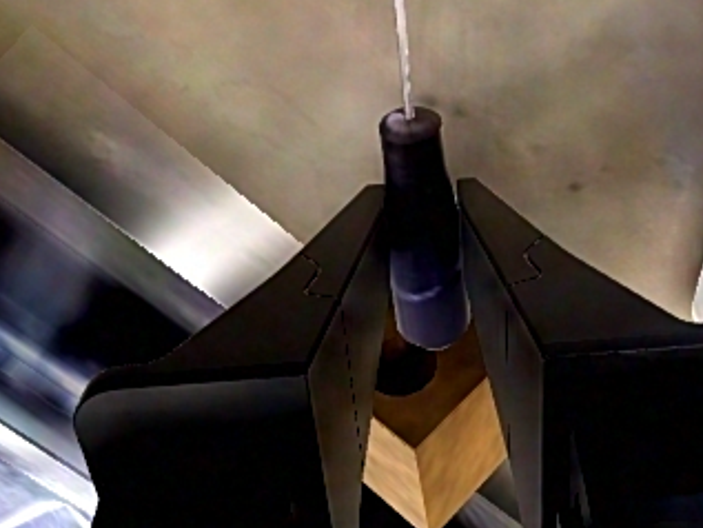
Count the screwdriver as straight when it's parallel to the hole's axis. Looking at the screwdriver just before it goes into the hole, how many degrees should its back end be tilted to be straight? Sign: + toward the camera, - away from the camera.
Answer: +1.7°
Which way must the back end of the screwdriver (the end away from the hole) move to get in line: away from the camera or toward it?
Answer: Toward it
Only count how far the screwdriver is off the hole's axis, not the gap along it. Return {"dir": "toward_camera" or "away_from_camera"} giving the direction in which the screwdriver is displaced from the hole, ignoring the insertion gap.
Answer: {"dir": "toward_camera"}
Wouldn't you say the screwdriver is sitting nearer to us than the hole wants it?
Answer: Yes
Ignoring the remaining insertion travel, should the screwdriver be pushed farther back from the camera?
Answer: Yes.
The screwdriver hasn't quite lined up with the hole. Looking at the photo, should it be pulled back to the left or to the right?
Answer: It should be pulled back to the left.
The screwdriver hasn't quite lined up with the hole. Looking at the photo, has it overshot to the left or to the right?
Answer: It has overshot to the right.
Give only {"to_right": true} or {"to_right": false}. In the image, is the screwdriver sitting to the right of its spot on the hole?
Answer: {"to_right": true}
